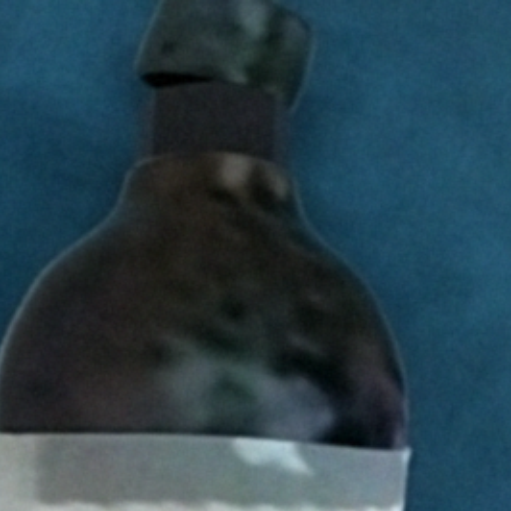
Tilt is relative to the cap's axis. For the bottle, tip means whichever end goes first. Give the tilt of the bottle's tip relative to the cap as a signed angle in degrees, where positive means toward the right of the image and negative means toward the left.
-13°

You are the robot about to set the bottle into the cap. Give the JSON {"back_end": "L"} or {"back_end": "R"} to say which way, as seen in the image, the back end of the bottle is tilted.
{"back_end": "R"}

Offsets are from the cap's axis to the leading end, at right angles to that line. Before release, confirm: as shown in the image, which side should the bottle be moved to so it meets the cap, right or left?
Left

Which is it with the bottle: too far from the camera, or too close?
Too close to the camera, 13.7 mm.

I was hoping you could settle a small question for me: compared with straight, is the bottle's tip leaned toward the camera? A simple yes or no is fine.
No
